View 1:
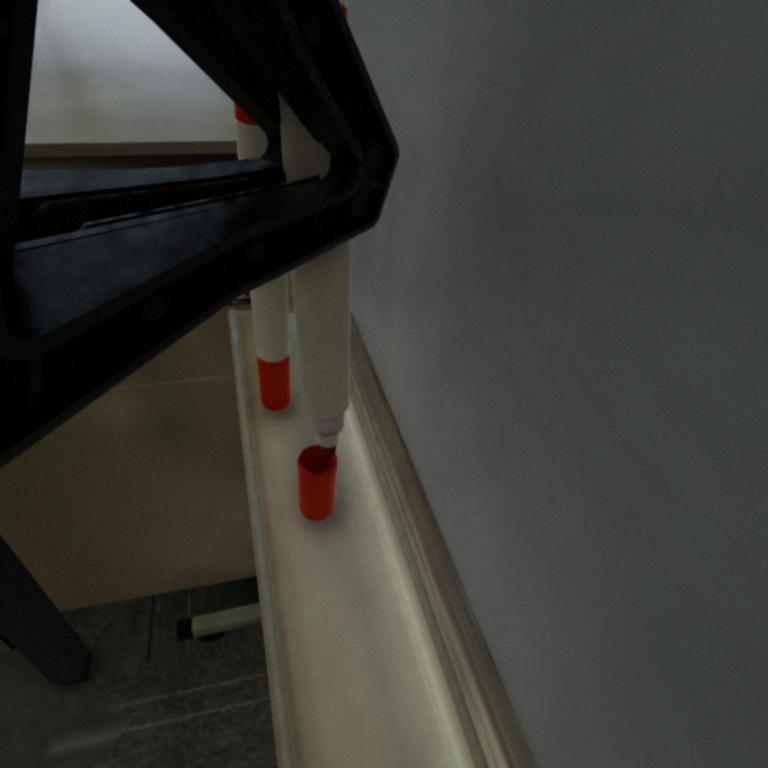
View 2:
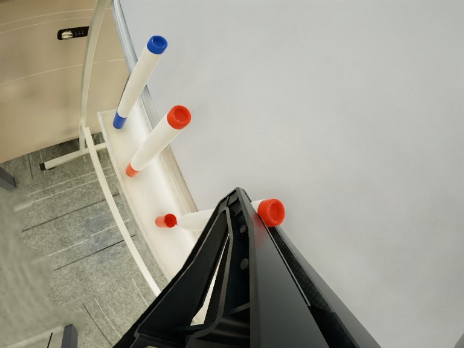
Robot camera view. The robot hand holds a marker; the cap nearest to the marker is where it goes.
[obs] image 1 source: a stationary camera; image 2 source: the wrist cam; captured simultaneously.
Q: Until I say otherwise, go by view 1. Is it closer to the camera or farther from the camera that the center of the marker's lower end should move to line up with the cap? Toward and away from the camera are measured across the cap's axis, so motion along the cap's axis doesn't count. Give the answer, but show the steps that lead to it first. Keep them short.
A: View 1: leading end at (328, 459), cap at (317, 459)
View 2: leading end at (176, 223), cap at (170, 220)
Let g be the gap along the axis, d the offset away from view 1's camera, and s the offset to the right in view 1
s ≈ 3.0 mm
In view 1 it looks 0.0 mm out along the axis: 0.64 g + 0.77 d - 0.01 s = 0.0
In view 2 it looks 2.6 mm across the axis (down is positive): -0.99 d - 0.16 s = 2.6
Solving: g = 3.8 mm, d = -3.1 mm
So: farther

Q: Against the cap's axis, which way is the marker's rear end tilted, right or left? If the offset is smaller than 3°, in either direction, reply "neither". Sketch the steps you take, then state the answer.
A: Leading end at (328, 459)
50 mm back along its center line: (322, 293)
If it were straight, that would be at (327, 294)
The difference has a component of 5.5 px left
At about 5.15 px/mm, that's 5.5 / 5.15 = 1.1 mm
Its rear end leans asin(1.1 / 50) = 1° that way, so its leading end points right
So: neither
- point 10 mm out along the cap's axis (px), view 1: (316, 434)
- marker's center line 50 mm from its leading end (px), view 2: (211, 220)
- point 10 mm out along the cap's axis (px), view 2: (175, 220)
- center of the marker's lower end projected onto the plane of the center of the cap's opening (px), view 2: (175, 223)
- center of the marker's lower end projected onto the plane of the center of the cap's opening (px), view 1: (328, 468)
